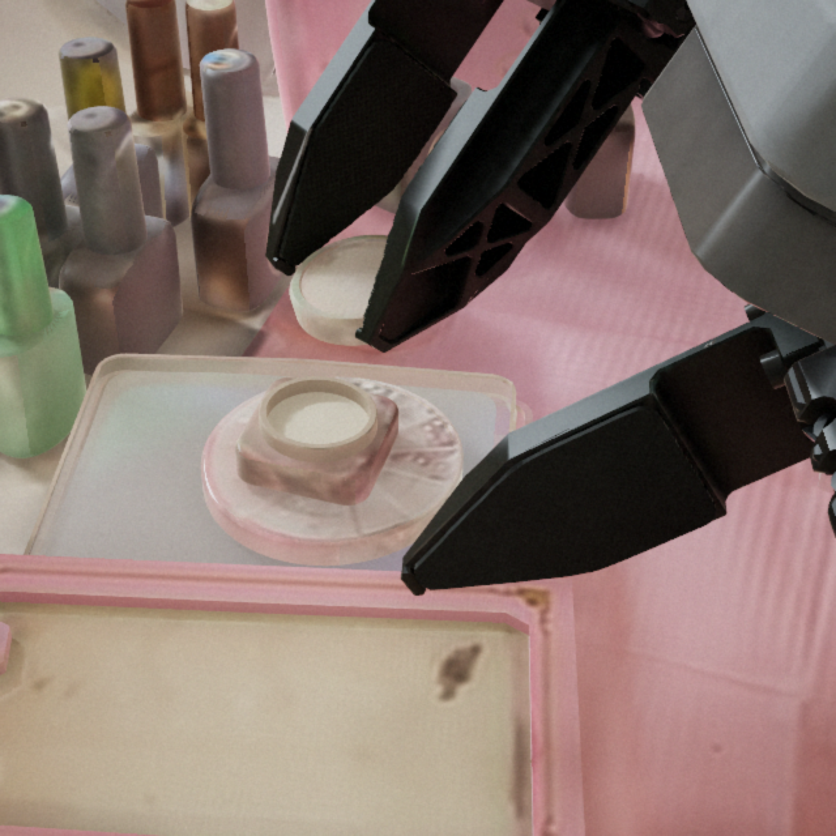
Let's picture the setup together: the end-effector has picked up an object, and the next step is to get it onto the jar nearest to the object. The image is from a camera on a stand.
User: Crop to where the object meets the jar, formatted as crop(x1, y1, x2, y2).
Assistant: crop(200, 170, 520, 490)
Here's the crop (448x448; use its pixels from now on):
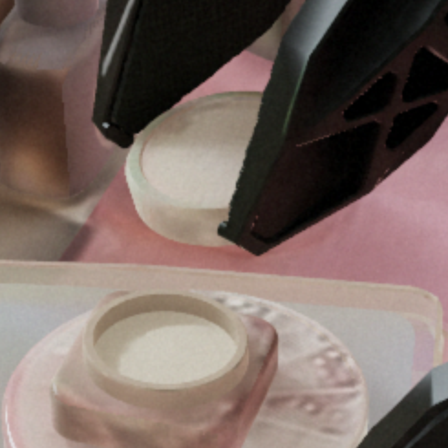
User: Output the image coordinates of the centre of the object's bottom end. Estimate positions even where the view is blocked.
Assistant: (233, 182)
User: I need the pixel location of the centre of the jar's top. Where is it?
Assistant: (164, 337)
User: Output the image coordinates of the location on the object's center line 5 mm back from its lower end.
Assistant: (226, 155)
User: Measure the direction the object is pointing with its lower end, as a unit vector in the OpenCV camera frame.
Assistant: [0.17, 0.73, 0.66]
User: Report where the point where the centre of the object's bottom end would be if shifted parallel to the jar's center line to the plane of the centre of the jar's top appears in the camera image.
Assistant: (234, 304)
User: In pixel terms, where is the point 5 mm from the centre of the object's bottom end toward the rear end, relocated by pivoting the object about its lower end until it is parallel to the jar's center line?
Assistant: (232, 154)
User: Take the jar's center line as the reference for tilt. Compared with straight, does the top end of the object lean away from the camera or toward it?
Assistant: toward
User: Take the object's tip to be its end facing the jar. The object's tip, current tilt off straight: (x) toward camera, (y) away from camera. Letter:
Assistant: y
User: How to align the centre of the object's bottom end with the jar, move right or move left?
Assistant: left
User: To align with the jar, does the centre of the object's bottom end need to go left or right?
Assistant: left
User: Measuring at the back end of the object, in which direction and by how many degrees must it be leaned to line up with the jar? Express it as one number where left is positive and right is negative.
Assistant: -11°
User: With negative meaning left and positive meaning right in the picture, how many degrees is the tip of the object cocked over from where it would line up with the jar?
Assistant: 11°
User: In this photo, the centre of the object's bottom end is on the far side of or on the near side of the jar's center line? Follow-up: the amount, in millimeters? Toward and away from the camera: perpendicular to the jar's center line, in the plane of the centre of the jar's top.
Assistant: 8 mm to the far side
